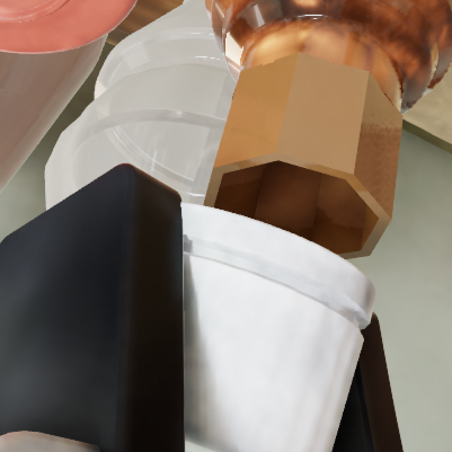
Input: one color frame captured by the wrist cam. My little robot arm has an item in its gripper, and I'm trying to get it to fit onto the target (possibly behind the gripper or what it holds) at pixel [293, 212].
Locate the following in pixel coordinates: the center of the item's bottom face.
(243, 254)

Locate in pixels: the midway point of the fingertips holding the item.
(198, 274)

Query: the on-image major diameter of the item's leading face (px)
272 px

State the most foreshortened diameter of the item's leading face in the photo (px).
67 px

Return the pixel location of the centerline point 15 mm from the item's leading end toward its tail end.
(201, 392)

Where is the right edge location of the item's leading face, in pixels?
(375, 296)

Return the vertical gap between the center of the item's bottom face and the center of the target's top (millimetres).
12.5 mm

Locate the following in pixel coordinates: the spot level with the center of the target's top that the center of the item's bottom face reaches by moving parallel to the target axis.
(264, 164)

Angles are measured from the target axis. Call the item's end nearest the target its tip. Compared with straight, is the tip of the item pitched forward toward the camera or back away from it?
The tip is pitched forward toward the camera.

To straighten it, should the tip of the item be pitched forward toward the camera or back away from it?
The tip should be pitched back away from the camera.

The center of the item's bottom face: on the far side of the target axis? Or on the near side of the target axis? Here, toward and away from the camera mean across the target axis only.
near side

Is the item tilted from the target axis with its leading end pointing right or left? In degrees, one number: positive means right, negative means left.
4

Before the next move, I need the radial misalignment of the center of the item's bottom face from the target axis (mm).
10.0 mm
